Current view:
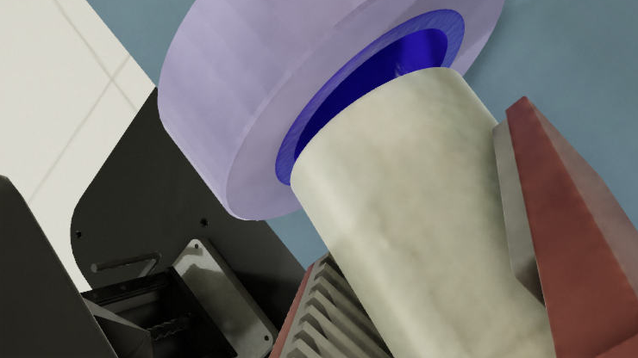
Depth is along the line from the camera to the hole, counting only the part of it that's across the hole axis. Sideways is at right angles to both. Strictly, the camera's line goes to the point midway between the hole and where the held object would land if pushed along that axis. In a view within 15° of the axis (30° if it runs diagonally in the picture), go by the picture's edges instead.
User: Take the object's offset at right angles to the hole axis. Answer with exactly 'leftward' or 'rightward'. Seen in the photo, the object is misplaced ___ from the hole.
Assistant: leftward

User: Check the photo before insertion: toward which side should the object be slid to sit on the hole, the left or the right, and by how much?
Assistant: The right, 3.3 mm

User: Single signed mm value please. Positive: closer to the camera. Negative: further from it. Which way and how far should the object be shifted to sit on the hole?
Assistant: -5.8

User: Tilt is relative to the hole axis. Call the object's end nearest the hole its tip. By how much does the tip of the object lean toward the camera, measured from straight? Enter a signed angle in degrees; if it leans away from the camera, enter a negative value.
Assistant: -4°

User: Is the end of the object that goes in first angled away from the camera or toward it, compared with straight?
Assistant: away

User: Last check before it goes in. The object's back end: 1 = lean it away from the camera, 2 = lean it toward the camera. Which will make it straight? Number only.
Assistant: 1

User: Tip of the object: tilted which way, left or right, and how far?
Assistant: 7° to the right

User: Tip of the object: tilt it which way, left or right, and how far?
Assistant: 7° to the left

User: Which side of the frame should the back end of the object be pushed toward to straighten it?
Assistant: Right
